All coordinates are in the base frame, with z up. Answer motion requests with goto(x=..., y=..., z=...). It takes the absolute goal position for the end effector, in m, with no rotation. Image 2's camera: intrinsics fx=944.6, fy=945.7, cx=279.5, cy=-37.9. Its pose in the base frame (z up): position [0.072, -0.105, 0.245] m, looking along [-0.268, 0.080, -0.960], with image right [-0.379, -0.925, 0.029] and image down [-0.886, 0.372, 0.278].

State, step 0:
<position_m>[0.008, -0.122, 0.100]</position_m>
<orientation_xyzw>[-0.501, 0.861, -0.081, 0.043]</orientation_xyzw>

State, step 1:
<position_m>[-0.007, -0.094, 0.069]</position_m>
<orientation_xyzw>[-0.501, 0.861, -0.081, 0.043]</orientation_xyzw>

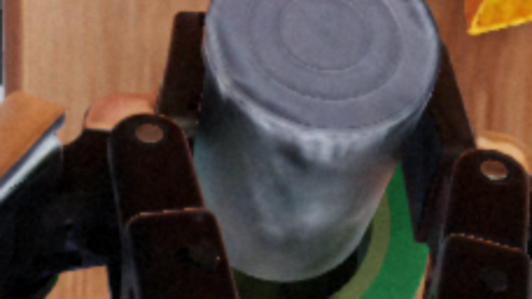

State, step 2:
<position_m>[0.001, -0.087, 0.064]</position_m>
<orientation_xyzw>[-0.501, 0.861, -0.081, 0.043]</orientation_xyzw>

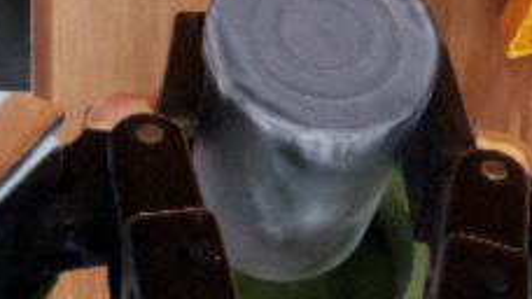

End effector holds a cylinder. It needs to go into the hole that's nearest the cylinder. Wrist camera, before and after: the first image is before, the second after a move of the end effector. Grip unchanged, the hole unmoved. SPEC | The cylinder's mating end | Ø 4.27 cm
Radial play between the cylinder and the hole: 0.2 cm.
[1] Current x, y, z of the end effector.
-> [0.001, -0.087, 0.064]
